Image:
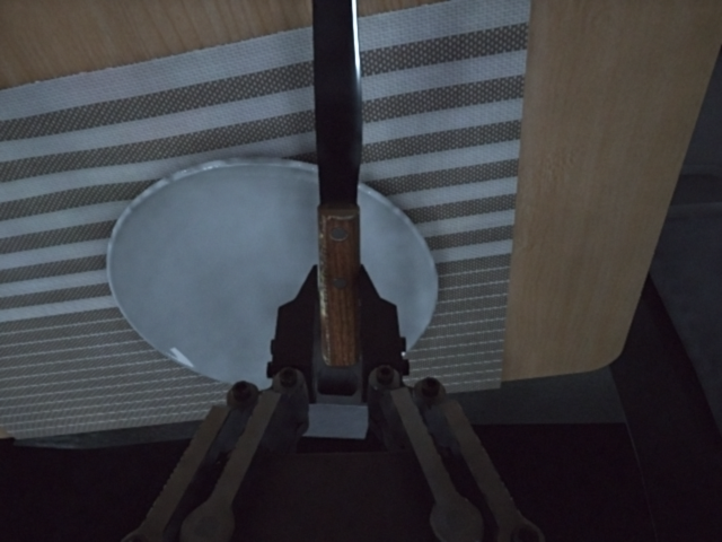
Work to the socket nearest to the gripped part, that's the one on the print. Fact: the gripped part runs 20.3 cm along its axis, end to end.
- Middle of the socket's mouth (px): [336, 382]
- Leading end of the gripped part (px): [341, 357]
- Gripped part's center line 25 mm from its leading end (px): [341, 328]
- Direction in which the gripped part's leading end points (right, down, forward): [-0.02, 0.68, 0.73]
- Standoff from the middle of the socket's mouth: 27.2 mm
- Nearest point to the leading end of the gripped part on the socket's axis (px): [342, 351]
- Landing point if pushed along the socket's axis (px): [336, 387]
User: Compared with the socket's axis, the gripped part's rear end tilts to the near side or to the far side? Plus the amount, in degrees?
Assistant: Near side, 5 degrees
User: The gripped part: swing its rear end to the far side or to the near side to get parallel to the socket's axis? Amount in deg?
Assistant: Far side, 5 degrees
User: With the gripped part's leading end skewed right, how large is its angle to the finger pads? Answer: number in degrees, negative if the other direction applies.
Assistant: -1
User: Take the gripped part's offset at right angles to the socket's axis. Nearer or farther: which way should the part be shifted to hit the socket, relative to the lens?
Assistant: Farther
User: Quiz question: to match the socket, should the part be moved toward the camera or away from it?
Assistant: Away from it
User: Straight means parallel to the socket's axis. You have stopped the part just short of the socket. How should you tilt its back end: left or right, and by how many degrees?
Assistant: Right, 6°
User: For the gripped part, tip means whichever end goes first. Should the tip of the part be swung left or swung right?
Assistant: It should be swung left.
